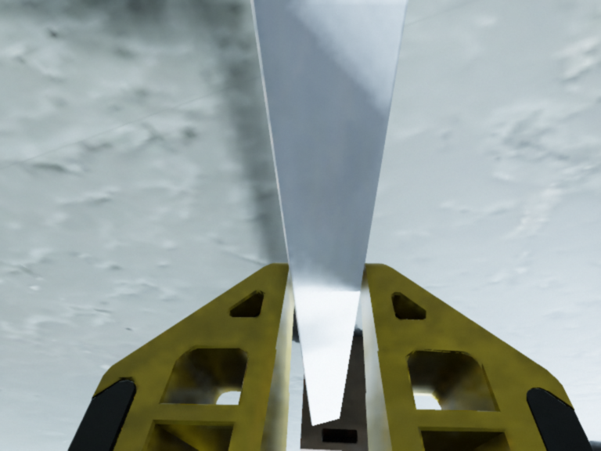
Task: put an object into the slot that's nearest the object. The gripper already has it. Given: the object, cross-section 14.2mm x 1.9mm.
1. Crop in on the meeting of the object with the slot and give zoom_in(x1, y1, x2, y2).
zoom_in(260, 331, 380, 451)
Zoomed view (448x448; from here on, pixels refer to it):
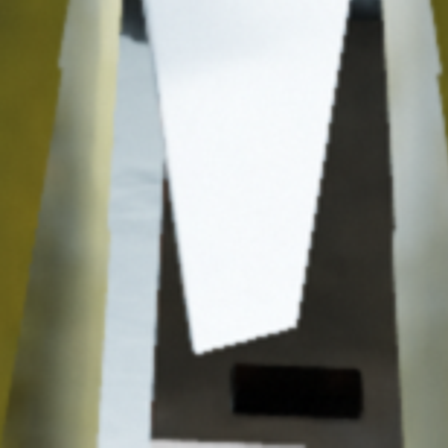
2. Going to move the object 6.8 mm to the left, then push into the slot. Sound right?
Not yet. That move goes the wrong way. Tilt the object's tail end 7° toward the top of the picture, pivoting on its leading end. Roll it 17° clockwise, as seen from its tail end. Shift the object 6.8 mm to the right. Then slide it straight in.
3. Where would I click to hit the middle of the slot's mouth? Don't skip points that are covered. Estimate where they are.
x=295, y=391
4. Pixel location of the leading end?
x=243, y=332
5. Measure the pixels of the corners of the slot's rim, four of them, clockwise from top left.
x=230, y=363, x=362, y=368, x=362, y=419, x=228, y=413
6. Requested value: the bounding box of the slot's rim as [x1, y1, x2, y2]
[228, 363, 362, 419]
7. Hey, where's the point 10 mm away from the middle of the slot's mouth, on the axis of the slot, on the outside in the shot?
x=295, y=372
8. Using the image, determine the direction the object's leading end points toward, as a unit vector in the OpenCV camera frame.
[0.04, 0.49, 0.87]
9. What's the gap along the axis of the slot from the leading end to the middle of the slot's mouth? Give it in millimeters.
Can't tell exactly from nearly end-on: about 1 to 32 mm. A look from the side would settle it.
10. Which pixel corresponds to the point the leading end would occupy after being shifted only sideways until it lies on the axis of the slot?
x=295, y=336
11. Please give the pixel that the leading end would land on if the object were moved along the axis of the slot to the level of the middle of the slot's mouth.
x=248, y=387
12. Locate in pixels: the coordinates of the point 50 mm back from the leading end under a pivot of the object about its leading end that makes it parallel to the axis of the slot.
x=233, y=205
